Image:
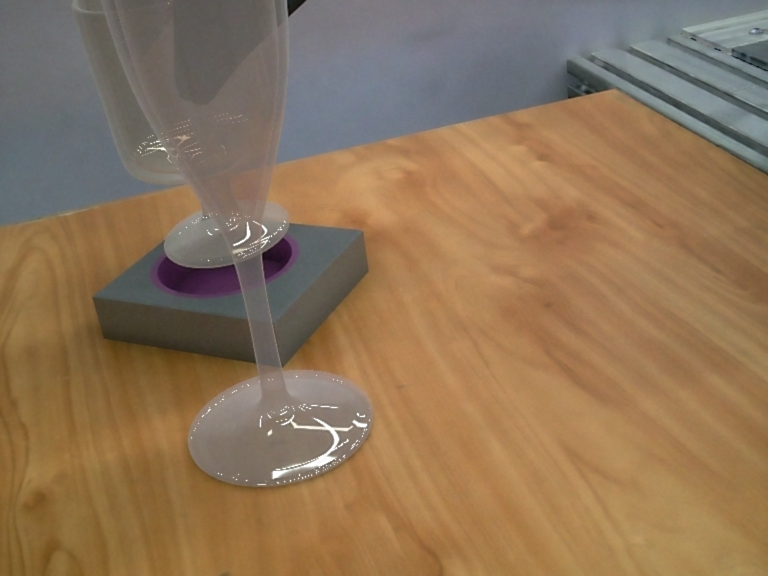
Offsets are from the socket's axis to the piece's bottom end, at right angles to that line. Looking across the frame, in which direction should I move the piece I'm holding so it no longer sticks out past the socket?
To the left.
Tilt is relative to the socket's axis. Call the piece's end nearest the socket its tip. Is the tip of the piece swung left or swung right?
It's swung right.
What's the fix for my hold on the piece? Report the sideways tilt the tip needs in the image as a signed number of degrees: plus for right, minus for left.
-4°
